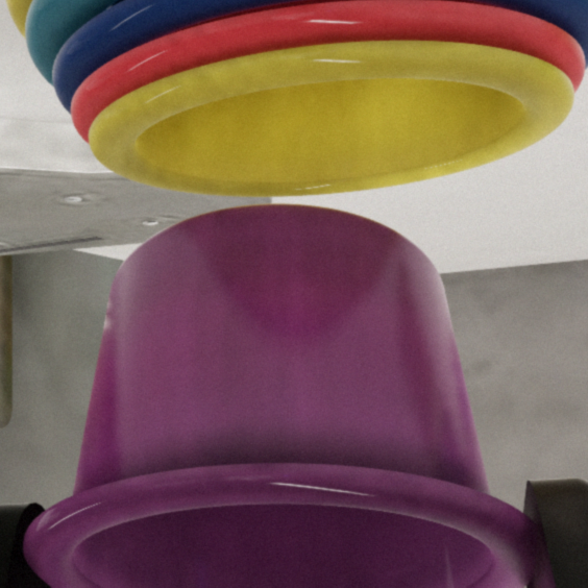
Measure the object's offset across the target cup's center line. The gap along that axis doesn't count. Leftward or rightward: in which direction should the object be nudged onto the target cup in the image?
Rightward
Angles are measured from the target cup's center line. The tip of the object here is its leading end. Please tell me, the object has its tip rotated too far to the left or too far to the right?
Too far to the right.
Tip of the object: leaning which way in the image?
Right
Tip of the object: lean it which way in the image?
Left
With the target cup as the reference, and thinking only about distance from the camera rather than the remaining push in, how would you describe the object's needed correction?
Closer to the camera
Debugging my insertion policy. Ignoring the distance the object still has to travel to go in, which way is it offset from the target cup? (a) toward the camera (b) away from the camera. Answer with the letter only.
b
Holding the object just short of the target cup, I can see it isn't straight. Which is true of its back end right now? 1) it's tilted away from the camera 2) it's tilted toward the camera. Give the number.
2
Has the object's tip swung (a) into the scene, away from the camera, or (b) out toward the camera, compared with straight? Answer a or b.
a
